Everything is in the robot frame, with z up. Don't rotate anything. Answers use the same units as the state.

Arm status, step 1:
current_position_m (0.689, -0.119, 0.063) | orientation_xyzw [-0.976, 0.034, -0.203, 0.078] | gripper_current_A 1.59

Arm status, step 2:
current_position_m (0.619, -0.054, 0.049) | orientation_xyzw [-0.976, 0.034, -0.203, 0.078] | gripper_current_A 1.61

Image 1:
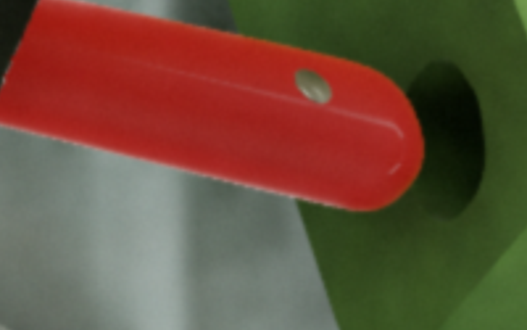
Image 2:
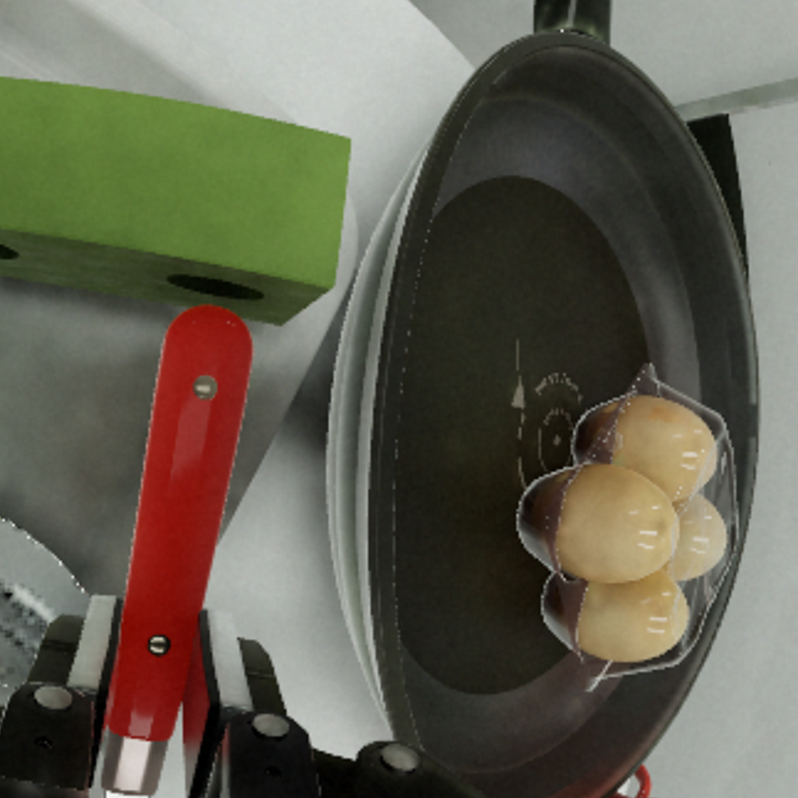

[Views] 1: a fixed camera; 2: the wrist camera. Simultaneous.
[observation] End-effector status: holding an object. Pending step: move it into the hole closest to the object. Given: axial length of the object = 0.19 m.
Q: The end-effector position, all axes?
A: (0.619, -0.054, 0.049)

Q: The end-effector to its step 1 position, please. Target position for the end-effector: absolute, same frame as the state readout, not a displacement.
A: (0.689, -0.119, 0.063)

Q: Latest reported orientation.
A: [-0.976, 0.034, -0.203, 0.078]
